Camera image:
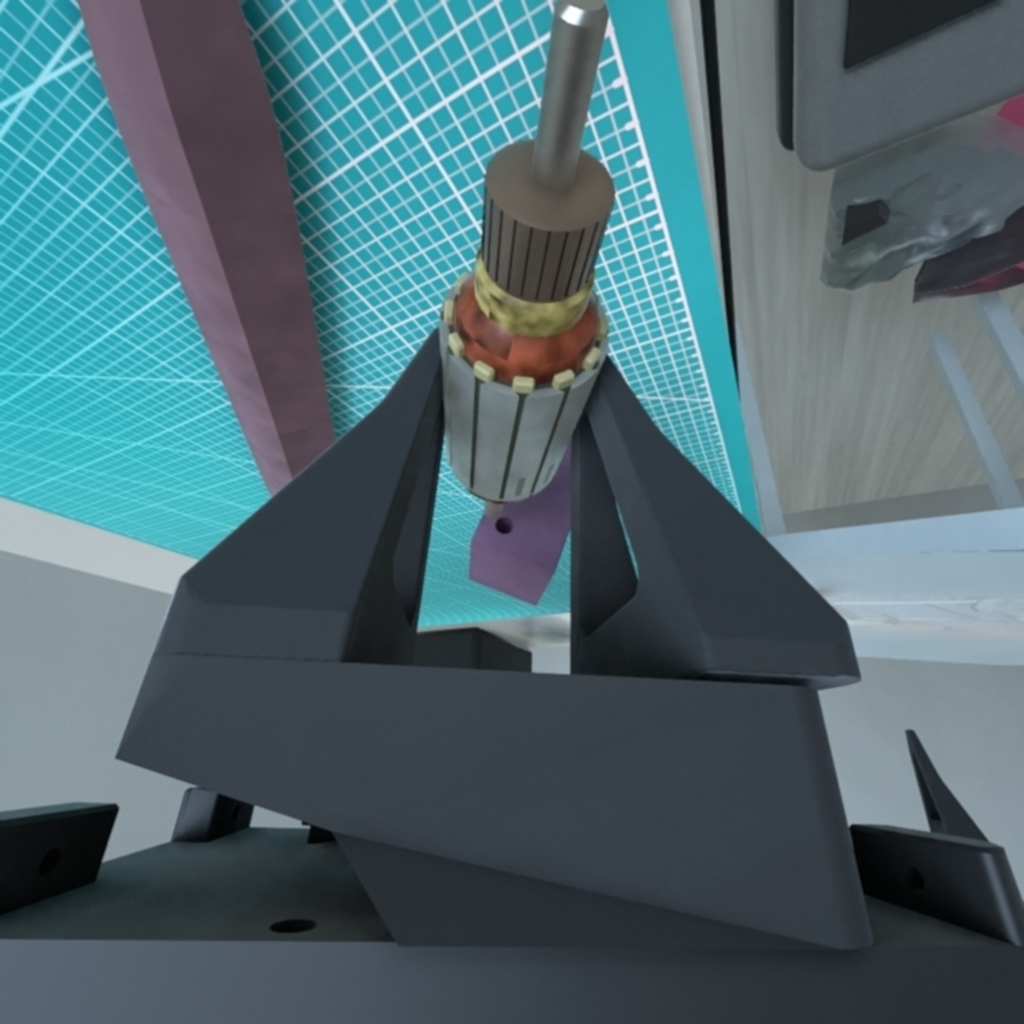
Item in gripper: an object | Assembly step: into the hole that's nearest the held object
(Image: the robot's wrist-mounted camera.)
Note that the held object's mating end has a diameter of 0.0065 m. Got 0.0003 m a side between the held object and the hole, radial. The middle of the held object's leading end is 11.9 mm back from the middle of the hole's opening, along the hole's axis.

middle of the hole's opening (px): [504, 525]
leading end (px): [492, 511]
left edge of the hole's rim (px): [495, 524]
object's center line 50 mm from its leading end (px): [504, 446]
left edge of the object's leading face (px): [483, 509]
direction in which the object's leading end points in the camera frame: [-0.10, 0.35, 0.93]
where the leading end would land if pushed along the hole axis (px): [490, 524]
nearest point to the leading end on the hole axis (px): [506, 512]
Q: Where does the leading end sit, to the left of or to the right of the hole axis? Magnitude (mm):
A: left, 5.3 mm
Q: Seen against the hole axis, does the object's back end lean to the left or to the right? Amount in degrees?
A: right, 1 degree
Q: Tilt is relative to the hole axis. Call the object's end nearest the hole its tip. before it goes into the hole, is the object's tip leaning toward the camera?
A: no
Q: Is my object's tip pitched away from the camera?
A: Yes.
